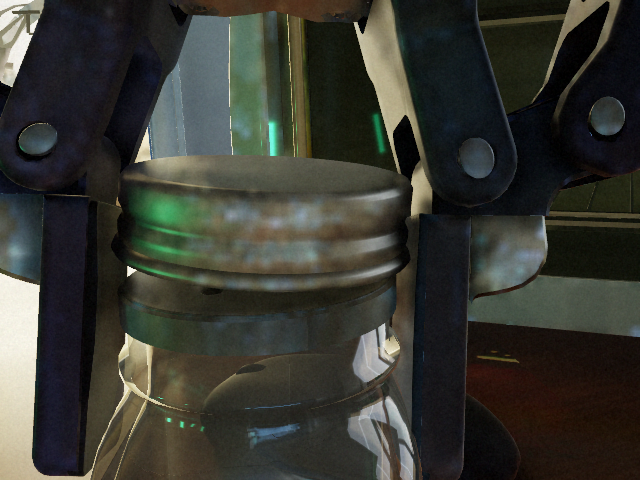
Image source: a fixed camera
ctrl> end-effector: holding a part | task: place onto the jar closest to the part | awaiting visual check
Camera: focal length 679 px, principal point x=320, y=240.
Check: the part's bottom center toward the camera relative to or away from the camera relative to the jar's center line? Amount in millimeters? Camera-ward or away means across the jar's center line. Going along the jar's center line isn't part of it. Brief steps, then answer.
Bottom at x=261, y=247, jar at x=258, y=271
Gap along the axis ≈ 2.6 mm
Pushed straight on, it lands at x=262, y=263
Its miss has a component of 7.0 px away from the camera
Scale that way ≈ 1.55 px/mm
Offset = 7.0 / 1.55 = 4.5 mm
=> Away, 4.5 mm

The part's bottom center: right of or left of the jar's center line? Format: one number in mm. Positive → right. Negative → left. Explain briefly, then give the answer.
Bottom at x=261, y=247, jar at x=258, y=271
Gap along the axis ≈ 2.6 mm
Pushed straight on, it lands at x=262, y=263
Its miss has a component of 5.0 px right
Scale that way ≈ 6.55 px/mm
Offset = 5.0 / 6.55 = 0.8 mm
=> 0.8

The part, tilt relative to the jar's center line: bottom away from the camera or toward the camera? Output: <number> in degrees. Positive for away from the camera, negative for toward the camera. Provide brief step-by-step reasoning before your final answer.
If it were straight, the part would be seen about 78° from end-on
It's seen about 77° from end-on
Its rear end leans 78 - 77 = 1° toward the camera, so its bottom points away from the camera
=> 1

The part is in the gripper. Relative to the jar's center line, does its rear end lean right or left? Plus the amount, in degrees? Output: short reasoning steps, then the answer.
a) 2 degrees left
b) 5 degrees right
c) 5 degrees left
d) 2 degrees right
Bottom at x=261, y=247
10 mm back along its center line: x=262, y=183
If it were straight, that would be at x=257, y=183
The difference has a component of 5.4 px right
At about 6.58 px/mm, that's 5.4 / 6.58 = 0.8 mm
Its rear end leans asin(0.8 / 10) = 5° that way, so its bottom points left
=> b

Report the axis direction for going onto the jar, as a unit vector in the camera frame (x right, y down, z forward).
[0.05, 0.98, 0.20]

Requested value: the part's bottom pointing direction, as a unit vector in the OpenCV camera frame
[-0.04, 0.97, 0.22]

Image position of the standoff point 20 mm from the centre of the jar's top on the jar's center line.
x=249, y=136
